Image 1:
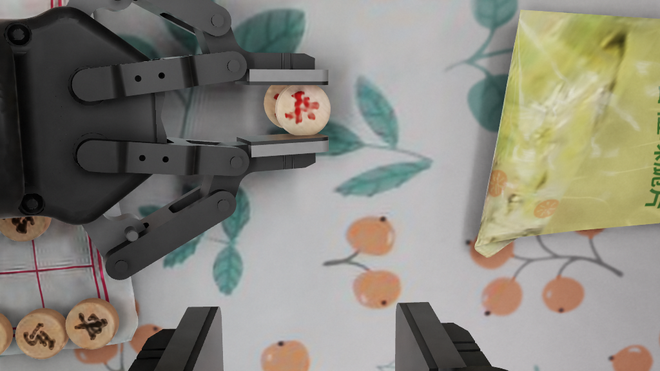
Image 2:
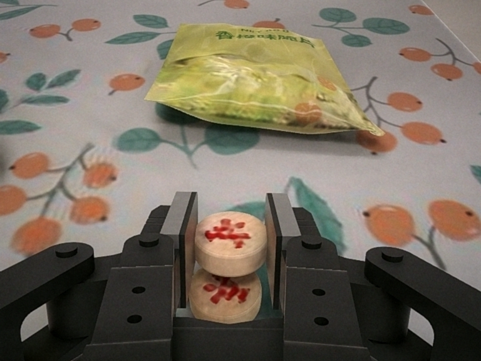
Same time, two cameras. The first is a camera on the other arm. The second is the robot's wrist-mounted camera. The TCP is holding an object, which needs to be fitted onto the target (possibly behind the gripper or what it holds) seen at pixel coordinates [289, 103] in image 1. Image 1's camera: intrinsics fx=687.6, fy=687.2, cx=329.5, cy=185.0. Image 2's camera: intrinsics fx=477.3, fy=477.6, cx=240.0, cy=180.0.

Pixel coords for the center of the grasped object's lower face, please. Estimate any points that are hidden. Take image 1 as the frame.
[301, 108]
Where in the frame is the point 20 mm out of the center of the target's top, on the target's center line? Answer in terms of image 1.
[288, 106]
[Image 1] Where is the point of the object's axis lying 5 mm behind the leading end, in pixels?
[302, 109]
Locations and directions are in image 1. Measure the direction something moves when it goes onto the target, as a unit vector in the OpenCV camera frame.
[-0.04, -0.17, 0.98]
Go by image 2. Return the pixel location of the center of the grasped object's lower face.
[230, 253]
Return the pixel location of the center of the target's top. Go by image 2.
[225, 285]
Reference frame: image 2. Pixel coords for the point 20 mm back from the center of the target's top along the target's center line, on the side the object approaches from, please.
[224, 245]
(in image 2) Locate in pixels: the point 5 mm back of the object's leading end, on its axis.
[231, 242]
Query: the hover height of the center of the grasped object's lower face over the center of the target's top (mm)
9.6 mm
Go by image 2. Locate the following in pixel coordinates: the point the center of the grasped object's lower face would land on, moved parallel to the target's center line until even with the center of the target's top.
[230, 272]
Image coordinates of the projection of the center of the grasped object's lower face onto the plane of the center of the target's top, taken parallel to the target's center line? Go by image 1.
[301, 107]
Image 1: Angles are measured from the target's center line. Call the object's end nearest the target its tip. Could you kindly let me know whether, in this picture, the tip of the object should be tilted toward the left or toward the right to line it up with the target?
The tip should be tilted toward the right.
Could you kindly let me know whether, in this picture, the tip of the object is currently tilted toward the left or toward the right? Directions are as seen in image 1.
The tip is tilted toward the left.
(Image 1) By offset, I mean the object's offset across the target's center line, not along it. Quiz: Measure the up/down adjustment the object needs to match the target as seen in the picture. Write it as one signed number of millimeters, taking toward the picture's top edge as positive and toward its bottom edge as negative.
+1.8 mm
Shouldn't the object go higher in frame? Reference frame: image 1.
Yes
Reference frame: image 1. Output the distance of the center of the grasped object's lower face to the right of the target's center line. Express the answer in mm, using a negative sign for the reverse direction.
5.6
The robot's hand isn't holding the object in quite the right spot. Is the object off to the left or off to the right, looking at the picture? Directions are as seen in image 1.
It's off to the right.
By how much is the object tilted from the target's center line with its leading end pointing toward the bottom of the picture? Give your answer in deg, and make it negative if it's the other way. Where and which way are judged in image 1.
0
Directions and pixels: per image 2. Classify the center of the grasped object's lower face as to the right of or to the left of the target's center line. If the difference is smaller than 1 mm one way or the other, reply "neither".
right
